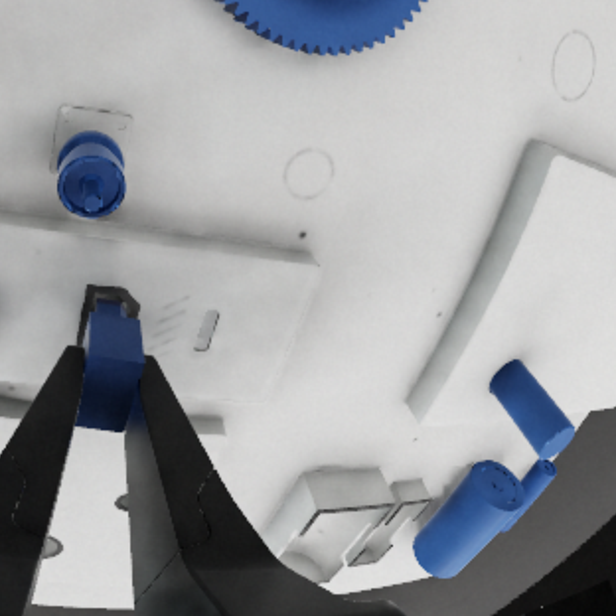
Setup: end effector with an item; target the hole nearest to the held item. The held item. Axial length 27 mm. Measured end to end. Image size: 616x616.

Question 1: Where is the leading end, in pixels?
(105, 327)
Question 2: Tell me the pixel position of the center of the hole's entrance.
(107, 323)
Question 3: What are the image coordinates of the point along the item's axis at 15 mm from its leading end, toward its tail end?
(106, 363)
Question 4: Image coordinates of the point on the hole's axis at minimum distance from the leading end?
(108, 332)
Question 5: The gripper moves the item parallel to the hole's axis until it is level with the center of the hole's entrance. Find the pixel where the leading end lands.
(105, 319)
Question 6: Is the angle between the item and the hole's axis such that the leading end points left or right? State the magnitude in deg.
2° right
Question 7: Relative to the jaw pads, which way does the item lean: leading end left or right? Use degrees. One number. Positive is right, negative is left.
0
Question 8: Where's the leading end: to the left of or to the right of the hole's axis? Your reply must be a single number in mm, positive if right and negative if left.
-0.6
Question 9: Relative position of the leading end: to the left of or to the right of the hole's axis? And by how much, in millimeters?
0.6 mm left
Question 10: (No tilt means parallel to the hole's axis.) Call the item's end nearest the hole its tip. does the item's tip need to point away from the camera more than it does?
no
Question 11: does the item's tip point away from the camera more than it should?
yes
